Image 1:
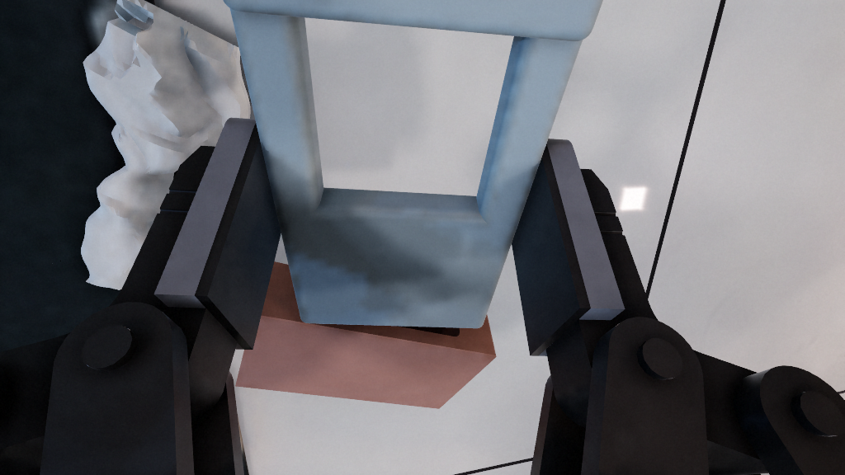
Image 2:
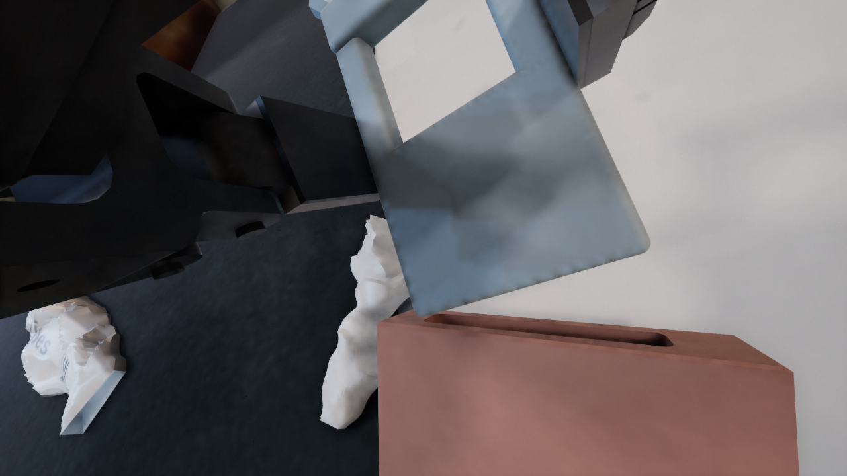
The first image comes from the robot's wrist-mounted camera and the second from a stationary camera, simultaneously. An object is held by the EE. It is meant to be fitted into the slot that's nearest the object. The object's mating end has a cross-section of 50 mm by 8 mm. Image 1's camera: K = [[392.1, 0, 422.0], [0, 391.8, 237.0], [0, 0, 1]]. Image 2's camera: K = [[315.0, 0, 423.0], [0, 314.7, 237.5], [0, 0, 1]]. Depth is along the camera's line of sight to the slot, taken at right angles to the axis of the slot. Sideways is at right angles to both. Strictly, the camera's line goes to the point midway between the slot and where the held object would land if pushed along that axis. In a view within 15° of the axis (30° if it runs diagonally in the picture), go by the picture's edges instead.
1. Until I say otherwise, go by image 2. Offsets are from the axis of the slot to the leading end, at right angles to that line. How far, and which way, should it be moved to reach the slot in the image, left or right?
2.4 mm right

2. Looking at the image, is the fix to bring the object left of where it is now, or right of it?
The fix is to bring it right.

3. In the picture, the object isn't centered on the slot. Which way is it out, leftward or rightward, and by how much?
Leftward, 2.4 mm

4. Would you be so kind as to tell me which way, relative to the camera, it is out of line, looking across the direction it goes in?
Toward the camera

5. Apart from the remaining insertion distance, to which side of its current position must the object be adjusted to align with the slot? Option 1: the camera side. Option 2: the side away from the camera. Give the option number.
2

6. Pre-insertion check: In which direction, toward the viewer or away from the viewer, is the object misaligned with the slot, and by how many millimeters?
Toward the viewer, 8.9 mm

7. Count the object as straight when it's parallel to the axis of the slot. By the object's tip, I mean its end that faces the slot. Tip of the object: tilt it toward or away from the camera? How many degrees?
Away, 4°

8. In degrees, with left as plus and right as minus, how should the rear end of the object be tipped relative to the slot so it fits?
-19°
